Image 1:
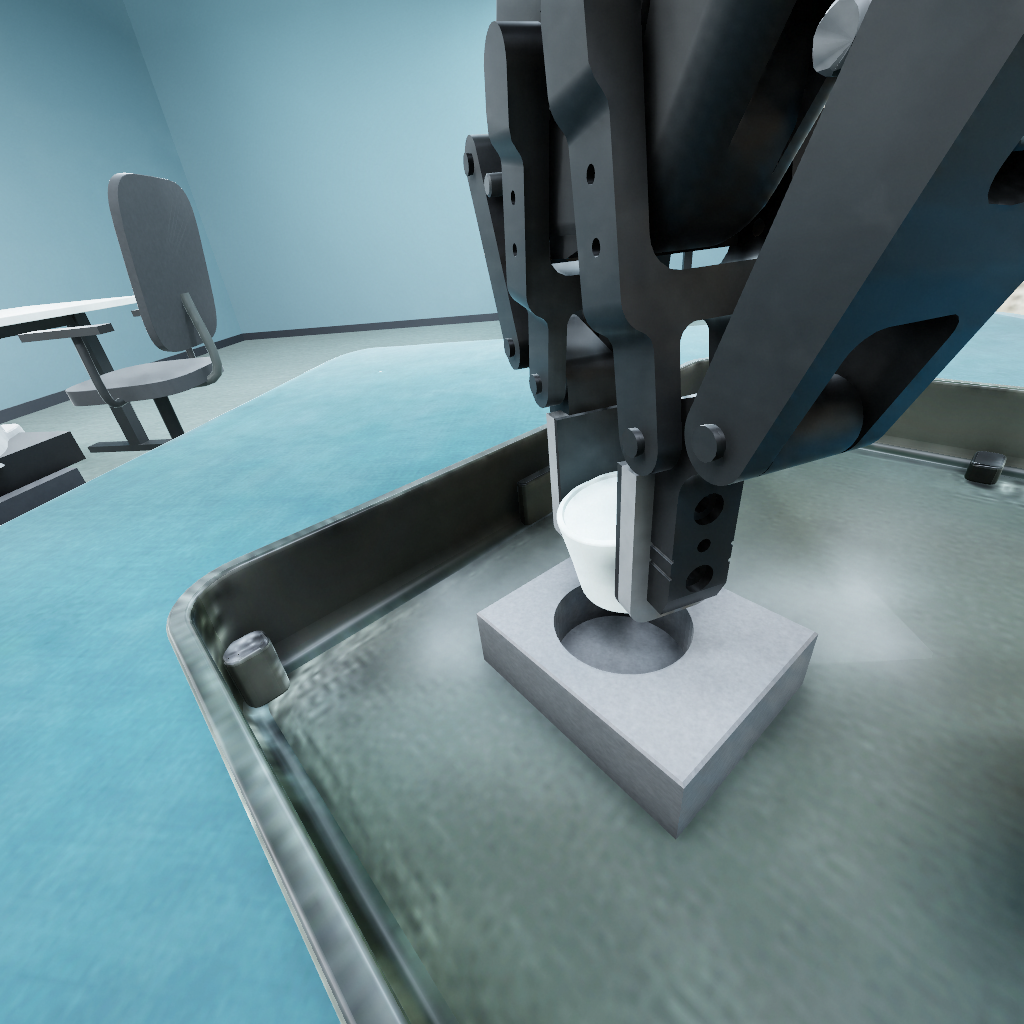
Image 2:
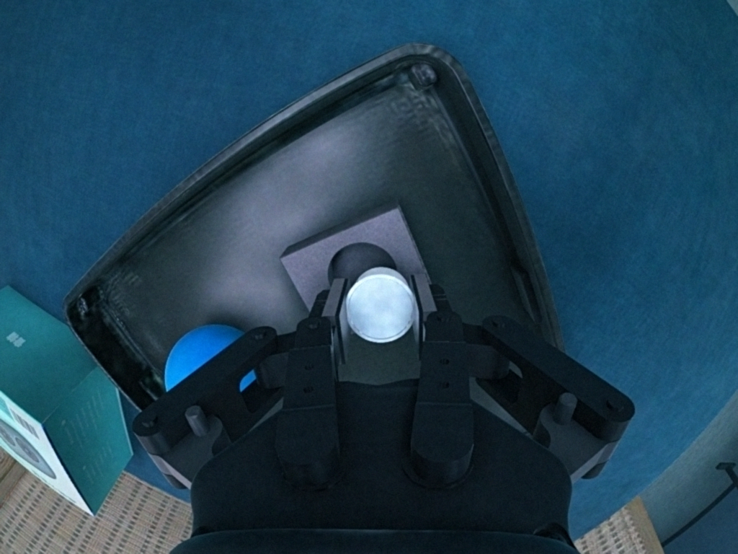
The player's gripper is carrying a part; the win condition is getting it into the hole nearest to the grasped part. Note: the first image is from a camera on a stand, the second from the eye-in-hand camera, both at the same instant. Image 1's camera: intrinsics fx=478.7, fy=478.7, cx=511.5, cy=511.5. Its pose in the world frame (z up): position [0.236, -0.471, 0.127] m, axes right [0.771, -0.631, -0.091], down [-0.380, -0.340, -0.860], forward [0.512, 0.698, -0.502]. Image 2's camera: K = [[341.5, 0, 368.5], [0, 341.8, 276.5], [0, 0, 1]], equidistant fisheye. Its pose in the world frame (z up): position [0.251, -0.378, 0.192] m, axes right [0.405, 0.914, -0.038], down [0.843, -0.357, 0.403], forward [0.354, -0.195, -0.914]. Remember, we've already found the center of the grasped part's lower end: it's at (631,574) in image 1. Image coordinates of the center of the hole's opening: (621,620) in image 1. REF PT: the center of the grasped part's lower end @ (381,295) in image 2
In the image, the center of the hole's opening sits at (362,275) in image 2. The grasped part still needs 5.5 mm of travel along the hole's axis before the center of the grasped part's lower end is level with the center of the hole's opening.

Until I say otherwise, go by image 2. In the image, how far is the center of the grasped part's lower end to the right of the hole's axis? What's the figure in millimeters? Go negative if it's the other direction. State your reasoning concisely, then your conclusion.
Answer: Leading end at (381,295), hole at (362,275)
Gap along the axis ≈ 5.5 mm
Pushed straight in, it lands at (381,290)
Its miss has a component of 19.9 px to the right
Scale that way ≈ 2.03 px/mm
Offset = 19.9 / 2.03 = 9.8 mm
So: 9.8
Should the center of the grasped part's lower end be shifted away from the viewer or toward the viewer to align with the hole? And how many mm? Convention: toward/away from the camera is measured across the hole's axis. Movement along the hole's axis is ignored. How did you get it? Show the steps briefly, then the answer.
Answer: Image 2: leading end at (381,295), hole at (362,275)
Image 1: leading end at (631,574), hole at (621,620)
Let g be the gap along the axis, d the offset away from image 2's camera, and s the offset to the right in image 2
s ≈ 9.8 mm
In image 2 it looks 7.9 mm out along the axis: 0.4 g + 0.91 d - 0.07 s = 7.9
In image 1 it looks 12.1 mm out along the axis: 0.73 g + 0.28 d + 0.62 s = 12.1
Solving: g = 5.6 mm, d = 7.0 mm
So: 7.0 mm toward
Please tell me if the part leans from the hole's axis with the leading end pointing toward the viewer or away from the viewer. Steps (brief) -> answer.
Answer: If it were straight, the part would be seen about 27° from end-on
It's seen about 15° from end-on
Its back end leans 27 - 15 = 12° toward the viewer, so its leading end points away from the viewer
So: away
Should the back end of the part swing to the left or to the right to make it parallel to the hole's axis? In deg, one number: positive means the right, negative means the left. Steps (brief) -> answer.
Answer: Leading end at (381,295)
20 mm back along its center line: (380,306)
If it were straight, that would be at (381,316)
The difference has a component of 1.4 px to the left
At about 2.33 px/mm, that's 1.4 / 2.33 = 0.6 mm
Its back end leans asin(0.6 / 20) = 2° that way, so its leading end points to the right
So: 2
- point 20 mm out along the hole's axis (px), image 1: (623,556)
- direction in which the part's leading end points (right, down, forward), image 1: [0.29, 0.79, 0.54]
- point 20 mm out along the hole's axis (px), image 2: (359,294)
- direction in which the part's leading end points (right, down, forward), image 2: [0.05, -0.20, 0.98]
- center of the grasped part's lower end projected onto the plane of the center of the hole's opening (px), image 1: (631,590)
